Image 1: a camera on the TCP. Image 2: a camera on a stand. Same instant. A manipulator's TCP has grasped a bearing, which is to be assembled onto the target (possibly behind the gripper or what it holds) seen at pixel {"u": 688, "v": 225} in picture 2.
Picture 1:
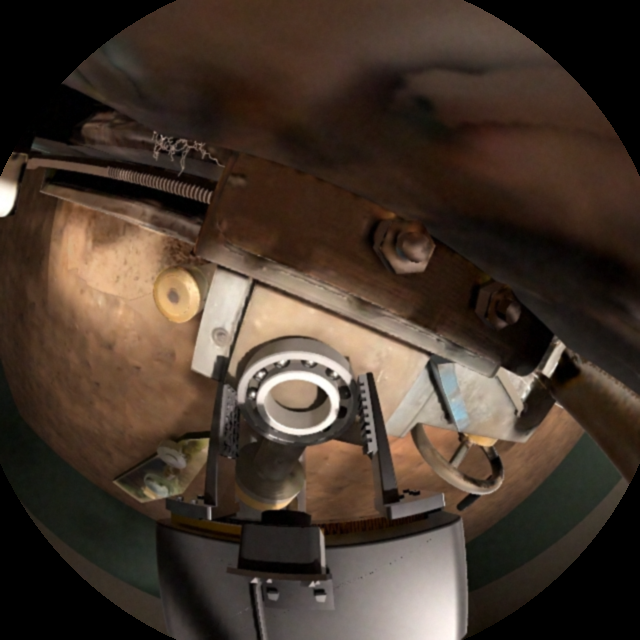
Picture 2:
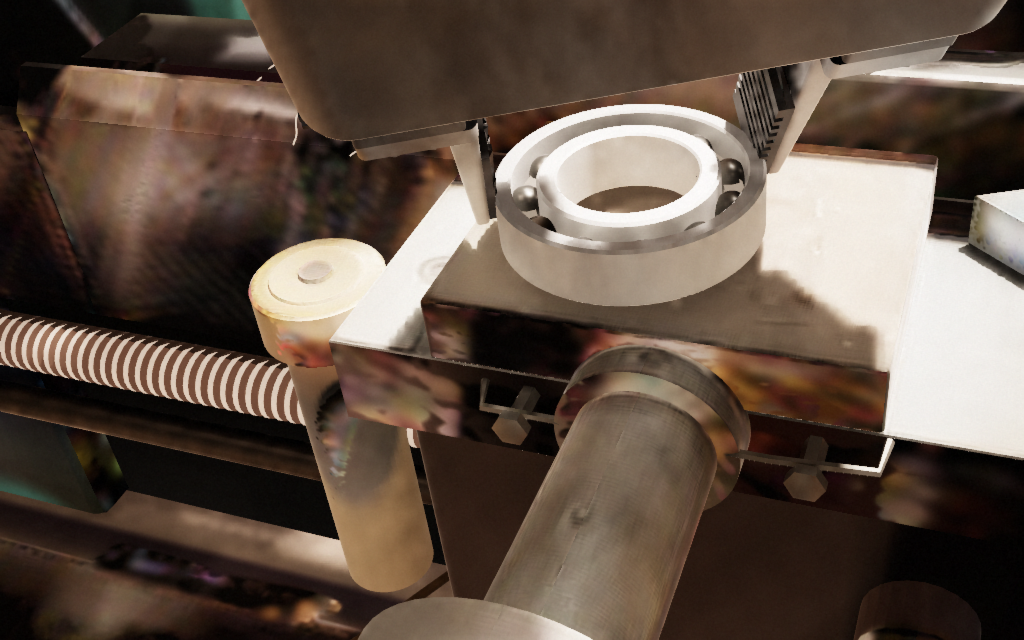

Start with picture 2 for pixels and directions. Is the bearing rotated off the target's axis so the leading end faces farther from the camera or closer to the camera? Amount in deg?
1° farther

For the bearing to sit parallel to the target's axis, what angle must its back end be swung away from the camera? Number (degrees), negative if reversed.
1
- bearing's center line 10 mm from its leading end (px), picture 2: (629, 193)
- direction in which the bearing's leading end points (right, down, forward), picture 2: [0.12, 0.77, 0.63]
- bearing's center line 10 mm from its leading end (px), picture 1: (298, 399)
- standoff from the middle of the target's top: 4.7 mm
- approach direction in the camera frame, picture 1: [-0.03, -0.32, 0.95]
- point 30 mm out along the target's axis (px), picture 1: (327, 410)

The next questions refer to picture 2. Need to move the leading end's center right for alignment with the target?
yes
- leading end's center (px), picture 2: (631, 225)
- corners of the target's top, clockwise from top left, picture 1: (259, 270), (438, 346), (368, 448), (218, 402)
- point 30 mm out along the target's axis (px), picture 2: (685, 127)
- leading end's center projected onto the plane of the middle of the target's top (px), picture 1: (299, 385)
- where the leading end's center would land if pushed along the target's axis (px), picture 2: (632, 239)
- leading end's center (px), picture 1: (299, 389)
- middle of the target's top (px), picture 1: (324, 379)

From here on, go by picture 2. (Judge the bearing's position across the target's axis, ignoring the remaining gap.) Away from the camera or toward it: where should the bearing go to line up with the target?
Away from it

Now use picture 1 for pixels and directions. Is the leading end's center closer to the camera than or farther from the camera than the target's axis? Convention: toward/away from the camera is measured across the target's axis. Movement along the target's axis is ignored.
farther

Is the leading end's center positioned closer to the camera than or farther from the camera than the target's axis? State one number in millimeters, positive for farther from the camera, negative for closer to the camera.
4.0

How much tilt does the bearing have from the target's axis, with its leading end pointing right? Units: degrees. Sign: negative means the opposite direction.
0

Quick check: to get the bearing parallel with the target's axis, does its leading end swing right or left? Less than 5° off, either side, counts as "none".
none
